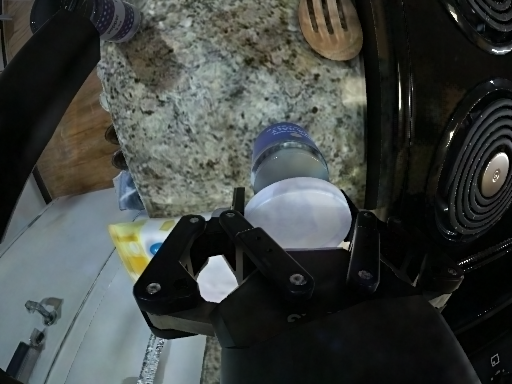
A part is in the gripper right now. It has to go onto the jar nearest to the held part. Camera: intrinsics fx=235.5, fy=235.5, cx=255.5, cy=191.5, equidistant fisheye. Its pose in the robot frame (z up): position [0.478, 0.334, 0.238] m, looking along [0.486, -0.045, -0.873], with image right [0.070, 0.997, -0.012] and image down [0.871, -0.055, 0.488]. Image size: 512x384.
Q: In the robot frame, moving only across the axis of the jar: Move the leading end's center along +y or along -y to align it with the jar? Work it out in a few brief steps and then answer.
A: Move right ≈ 2.8 mm, along [-0.21, 0.98, 0.00]
Move farther from the camera ≈ 0.0 mm, along [0.98, 0.21, 0.00]
y: 2.8 × 0.98 + 0.0 × 0.21 = 2.7 mm
=> +y
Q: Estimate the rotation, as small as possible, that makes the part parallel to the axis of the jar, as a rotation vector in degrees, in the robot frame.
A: [1, -10, 0]
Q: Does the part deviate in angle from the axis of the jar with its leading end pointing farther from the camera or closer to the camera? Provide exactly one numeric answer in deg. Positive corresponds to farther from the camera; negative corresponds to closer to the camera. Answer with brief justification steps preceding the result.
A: If it were straight, the part would be seen about 37° from end-on
It's seen about 47° from end-on
Its rear end leans 47 - 37 = 10° farther from the camera, so its leading end points closer to the camera
=> -10
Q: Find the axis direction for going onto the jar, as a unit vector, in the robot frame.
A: [0.00, 0.00, -1.00]
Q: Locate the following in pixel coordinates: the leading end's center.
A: [295, 220]
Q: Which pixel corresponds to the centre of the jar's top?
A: [292, 188]
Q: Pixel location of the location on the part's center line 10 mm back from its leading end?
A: [297, 232]
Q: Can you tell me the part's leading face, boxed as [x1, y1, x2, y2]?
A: [241, 176, 347, 251]
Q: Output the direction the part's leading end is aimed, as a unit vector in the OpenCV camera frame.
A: [-0.02, -0.63, 0.77]
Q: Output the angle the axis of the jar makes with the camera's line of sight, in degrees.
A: 29°
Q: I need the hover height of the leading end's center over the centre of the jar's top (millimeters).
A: 39.4 mm
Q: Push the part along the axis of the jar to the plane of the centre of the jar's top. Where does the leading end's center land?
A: [288, 189]
